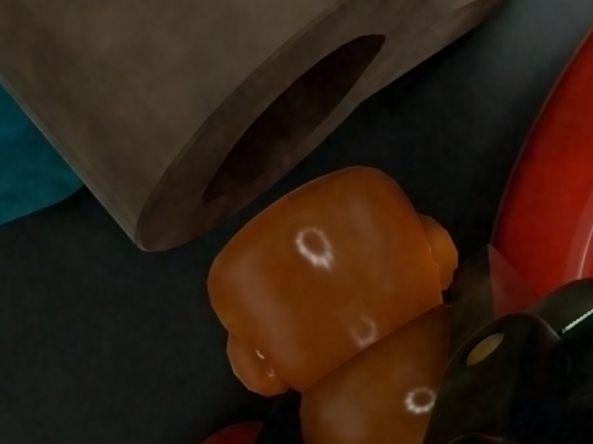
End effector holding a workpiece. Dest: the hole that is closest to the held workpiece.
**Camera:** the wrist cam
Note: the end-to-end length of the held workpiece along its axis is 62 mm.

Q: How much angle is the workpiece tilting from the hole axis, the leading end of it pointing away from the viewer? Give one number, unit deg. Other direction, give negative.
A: 8

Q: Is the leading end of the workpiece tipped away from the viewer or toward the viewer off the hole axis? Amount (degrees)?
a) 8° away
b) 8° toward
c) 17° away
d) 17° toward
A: a

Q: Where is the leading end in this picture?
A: x=283, y=218

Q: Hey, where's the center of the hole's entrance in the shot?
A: x=294, y=119

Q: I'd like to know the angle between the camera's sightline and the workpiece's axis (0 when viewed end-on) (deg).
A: 74°

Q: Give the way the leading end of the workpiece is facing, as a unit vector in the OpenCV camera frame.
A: [-0.51, -0.78, 0.36]

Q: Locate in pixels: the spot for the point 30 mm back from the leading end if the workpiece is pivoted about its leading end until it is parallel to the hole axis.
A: x=411, y=358

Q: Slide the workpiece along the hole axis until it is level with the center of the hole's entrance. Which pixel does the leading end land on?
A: x=239, y=169
